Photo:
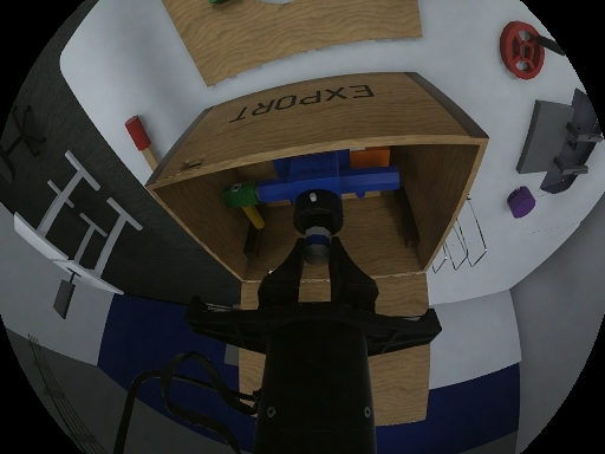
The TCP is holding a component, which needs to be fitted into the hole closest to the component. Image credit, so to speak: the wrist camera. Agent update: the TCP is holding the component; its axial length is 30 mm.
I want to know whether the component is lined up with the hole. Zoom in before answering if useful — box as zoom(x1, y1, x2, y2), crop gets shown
zoom(260, 190, 380, 310)
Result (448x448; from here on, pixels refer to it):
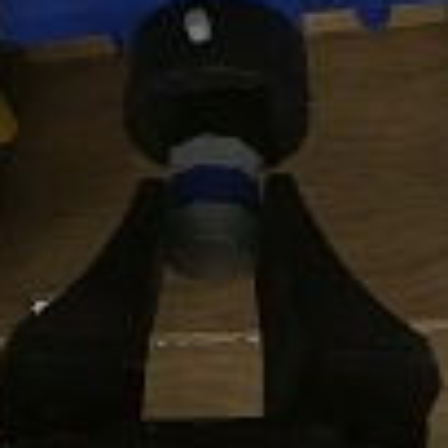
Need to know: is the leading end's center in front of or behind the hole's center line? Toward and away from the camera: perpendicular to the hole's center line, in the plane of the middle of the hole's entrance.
behind
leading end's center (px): (214, 156)
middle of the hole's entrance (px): (216, 129)
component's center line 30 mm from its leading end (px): (210, 265)
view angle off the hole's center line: 53.8 degrees
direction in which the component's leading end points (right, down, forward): [0.06, -0.81, 0.59]
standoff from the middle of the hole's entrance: 0.7 mm
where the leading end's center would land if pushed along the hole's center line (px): (214, 154)
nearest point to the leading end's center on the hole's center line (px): (215, 132)
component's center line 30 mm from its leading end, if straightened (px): (210, 265)
